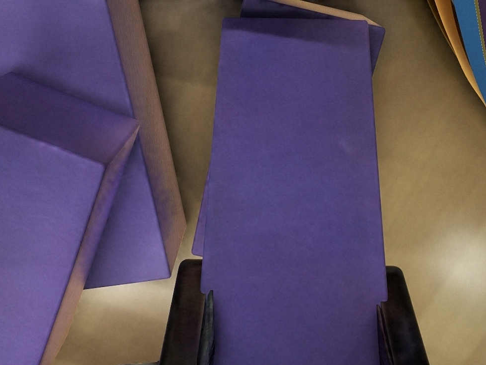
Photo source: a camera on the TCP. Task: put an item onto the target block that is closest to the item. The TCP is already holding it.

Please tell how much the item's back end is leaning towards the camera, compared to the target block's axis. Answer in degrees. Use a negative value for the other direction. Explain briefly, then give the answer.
Leading end at (288, 164)
50 mm back along its center line: (296, 229)
If it were straight, that would be at (297, 249)
The difference has a component of 19.9 px towards the camera
At about 4.79 px/mm, that's 19.9 / 4.79 = 4.2 mm
Its back end leans asin(4.2 / 50) = 5° that way, so its leading end points away from the camera
Answer: 5
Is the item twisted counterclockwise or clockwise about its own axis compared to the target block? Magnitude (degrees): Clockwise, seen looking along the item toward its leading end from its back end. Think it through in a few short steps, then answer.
Across its leading end, its midline runs from (221, 162) to (356, 166)
Matched to the target block, that would run from (222, 149) to (354, 179)
So it's rolled about 11° counterclockwise
Answer: counterclockwise, 11°
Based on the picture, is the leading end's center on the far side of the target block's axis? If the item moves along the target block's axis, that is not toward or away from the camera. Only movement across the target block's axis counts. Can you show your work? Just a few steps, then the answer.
Leading end at (288, 164), target block at (281, 150)
Gap along the axis ≈ 5.9 mm
Pushed straight on, it lands at (287, 157)
Its miss has a component of 7.6 px away from the camera
Scale that way ≈ 3.45 px/mm
Offset = 7.6 / 3.45 = 2.2 mm
Answer: yes
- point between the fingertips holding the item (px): (289, 289)
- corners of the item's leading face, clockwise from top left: (222, 16), (367, 20), (346, 294), (220, 290)
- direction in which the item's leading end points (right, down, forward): [0.03, -0.29, 0.96]
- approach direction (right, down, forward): [0.03, -0.37, 0.93]
